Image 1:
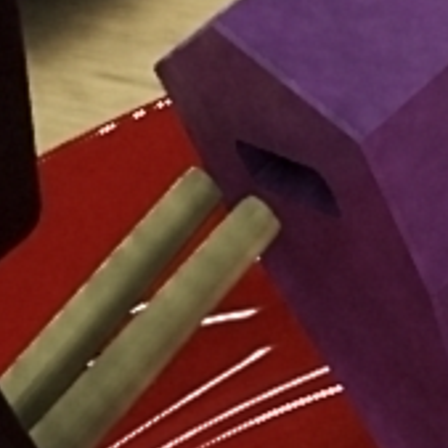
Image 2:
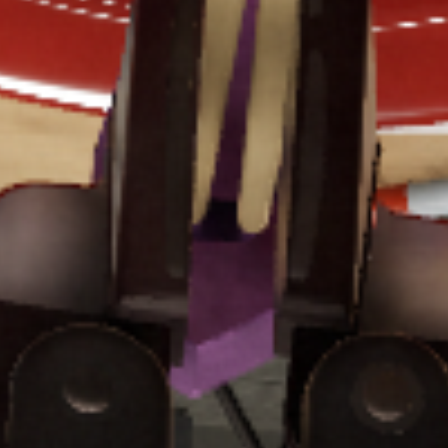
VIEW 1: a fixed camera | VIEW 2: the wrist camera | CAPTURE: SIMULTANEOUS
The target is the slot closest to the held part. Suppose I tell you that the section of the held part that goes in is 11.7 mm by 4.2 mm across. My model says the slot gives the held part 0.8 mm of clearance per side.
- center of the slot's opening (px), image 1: (287, 178)
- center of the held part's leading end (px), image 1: (236, 196)
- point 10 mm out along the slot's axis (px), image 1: (205, 249)
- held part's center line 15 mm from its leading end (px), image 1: (124, 325)
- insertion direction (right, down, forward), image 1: [0.69, -0.60, 0.41]
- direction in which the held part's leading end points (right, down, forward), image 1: [0.62, -0.72, 0.30]
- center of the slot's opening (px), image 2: (203, 219)
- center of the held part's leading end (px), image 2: (222, 214)
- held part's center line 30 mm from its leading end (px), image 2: (241, 80)
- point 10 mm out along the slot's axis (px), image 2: (206, 193)
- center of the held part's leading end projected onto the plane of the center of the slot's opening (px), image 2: (220, 224)
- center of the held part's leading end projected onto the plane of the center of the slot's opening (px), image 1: (269, 167)
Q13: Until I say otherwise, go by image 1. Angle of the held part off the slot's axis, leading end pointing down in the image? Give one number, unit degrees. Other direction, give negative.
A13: -8
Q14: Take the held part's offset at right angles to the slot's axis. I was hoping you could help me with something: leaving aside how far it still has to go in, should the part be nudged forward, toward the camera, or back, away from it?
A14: forward
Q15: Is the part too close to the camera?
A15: No.
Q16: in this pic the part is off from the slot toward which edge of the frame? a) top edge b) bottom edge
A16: a
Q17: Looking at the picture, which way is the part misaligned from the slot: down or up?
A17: Up
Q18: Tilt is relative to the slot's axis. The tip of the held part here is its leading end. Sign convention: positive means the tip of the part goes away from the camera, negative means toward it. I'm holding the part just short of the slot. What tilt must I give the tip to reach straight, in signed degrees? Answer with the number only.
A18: 6
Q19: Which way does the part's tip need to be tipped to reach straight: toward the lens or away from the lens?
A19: Away from the lens, by 6°.
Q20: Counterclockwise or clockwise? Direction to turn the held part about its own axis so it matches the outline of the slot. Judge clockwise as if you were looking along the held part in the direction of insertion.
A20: counterclockwise
